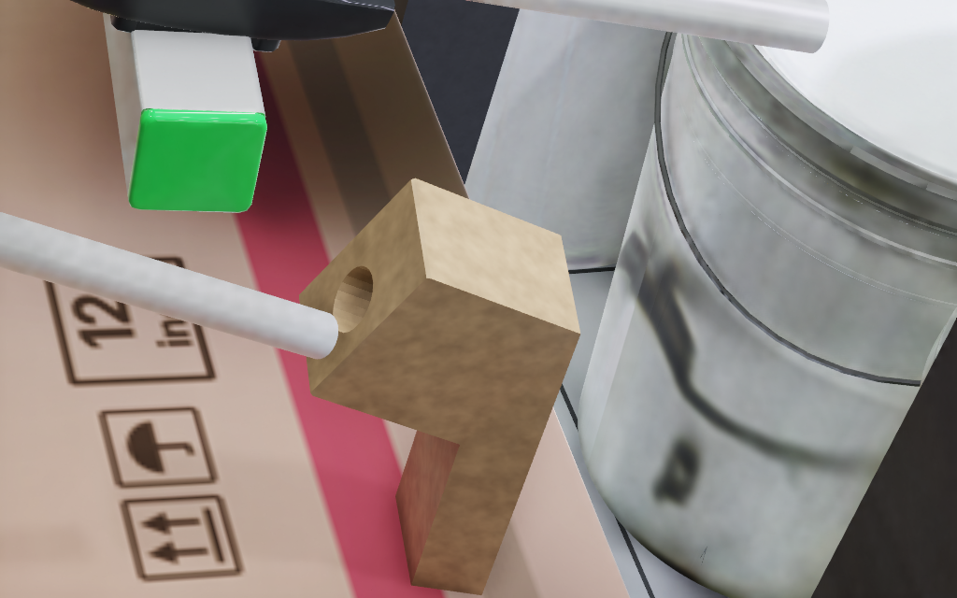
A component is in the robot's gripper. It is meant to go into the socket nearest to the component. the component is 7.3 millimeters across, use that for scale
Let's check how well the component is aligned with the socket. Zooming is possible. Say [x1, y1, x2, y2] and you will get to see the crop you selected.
[120, 170, 400, 450]
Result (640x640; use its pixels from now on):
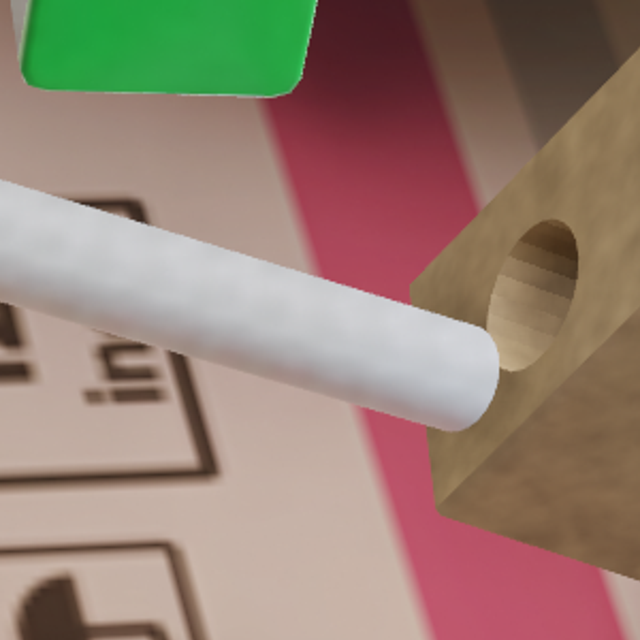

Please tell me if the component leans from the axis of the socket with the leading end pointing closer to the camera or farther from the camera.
farther

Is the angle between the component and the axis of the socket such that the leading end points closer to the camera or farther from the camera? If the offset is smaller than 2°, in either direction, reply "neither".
farther

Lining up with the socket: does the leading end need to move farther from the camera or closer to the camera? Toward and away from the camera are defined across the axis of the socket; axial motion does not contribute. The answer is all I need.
farther

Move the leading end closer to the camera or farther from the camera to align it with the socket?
farther

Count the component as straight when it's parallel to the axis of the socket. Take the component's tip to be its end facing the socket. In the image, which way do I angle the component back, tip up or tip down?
Tip down

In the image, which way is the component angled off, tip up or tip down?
Tip up

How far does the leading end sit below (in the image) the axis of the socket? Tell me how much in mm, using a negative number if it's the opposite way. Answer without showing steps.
6.9

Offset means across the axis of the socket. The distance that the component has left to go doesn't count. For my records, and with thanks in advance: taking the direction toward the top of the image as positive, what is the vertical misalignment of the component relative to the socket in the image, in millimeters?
-6.9 mm
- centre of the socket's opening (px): (532, 294)
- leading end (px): (460, 378)
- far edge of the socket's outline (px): (495, 282)
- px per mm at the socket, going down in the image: 14.7
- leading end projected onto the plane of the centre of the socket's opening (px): (532, 403)
